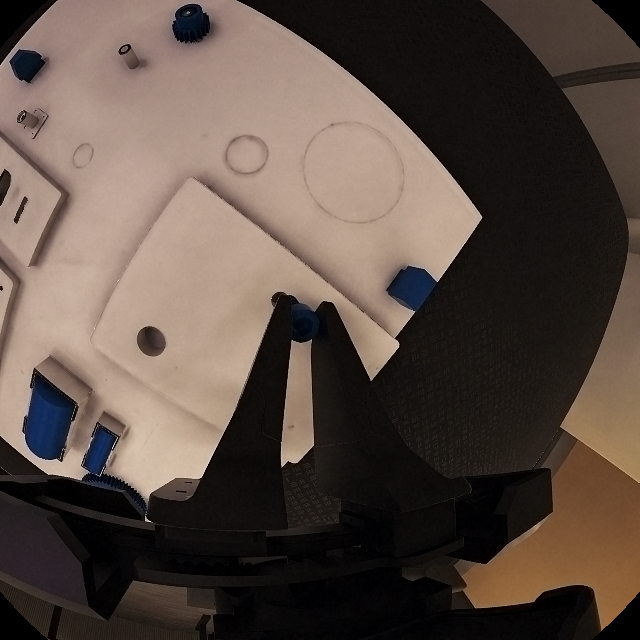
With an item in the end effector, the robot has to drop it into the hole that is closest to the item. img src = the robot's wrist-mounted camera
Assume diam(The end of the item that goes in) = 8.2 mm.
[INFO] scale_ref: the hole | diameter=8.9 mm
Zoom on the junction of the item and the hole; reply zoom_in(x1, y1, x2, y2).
zoom_in(230, 260, 330, 360)
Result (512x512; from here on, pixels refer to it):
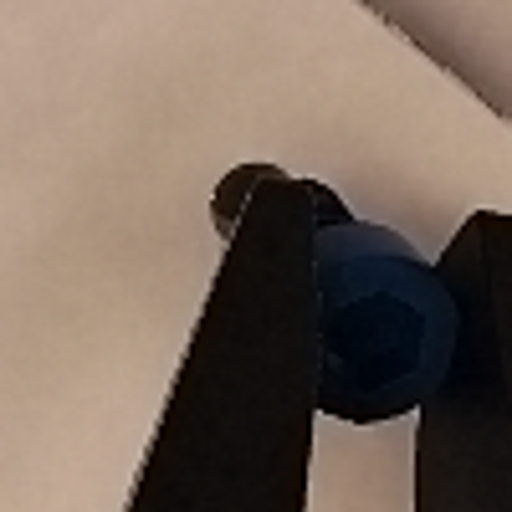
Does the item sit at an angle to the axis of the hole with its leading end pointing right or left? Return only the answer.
left
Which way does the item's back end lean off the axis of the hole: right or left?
right
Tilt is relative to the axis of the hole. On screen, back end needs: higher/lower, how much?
Higher, 5°
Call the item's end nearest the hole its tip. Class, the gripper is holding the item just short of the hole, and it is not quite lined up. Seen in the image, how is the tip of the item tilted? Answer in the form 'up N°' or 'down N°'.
up 5°
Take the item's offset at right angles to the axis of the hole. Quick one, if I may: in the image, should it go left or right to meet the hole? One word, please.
left
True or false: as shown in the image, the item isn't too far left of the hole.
True
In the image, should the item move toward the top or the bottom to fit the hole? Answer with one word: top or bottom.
bottom
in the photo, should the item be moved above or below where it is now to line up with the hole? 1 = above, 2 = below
2
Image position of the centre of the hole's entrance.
[256, 207]
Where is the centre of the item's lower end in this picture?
[297, 222]
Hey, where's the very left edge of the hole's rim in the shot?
[211, 210]
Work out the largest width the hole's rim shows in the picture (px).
90
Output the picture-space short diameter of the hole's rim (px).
87
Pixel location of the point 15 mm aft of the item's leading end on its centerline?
[335, 280]
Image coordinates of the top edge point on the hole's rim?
[255, 163]
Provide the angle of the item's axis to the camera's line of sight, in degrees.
21
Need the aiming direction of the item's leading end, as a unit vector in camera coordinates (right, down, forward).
[-0.29, -0.35, 0.89]
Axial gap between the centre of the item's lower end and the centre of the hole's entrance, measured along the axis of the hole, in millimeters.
Unclear from nearly end-on: roughly 14 to 30 mm. A look from the side would settle it.
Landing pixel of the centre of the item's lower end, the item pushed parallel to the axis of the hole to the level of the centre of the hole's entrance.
[271, 180]
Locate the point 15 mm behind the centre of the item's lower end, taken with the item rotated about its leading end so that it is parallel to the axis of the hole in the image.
[324, 264]
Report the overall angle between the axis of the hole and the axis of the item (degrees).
6
